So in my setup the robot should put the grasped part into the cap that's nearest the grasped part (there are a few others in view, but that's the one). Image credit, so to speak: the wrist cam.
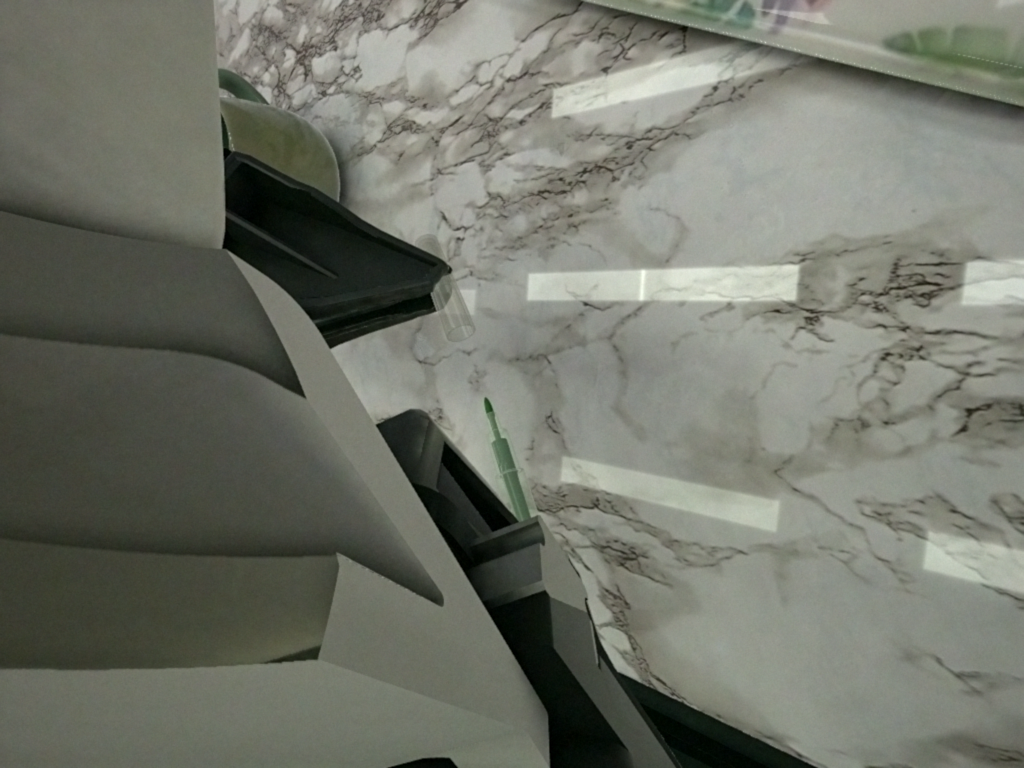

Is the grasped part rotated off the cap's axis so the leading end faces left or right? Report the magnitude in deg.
Right, 4°

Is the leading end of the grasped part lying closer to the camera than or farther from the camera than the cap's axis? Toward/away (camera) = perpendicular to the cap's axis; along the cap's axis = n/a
Farther

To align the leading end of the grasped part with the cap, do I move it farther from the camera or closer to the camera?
Closer

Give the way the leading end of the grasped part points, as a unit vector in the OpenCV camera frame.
[-0.29, -0.87, 0.39]

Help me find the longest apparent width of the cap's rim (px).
25 px

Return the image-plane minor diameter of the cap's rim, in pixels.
13 px

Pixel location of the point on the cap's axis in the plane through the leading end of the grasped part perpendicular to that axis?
(483, 389)

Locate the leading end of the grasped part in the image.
(485, 397)

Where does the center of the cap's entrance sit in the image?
(461, 333)

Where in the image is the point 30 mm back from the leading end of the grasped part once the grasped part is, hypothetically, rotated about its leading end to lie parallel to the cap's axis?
(518, 480)

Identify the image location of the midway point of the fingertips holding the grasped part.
(521, 543)

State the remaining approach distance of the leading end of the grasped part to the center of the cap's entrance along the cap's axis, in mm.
22 mm

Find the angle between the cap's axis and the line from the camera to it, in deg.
60°

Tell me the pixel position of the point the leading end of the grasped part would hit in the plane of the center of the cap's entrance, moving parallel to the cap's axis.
(463, 342)

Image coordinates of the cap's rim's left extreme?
(449, 337)

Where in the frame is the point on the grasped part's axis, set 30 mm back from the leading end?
(511, 482)
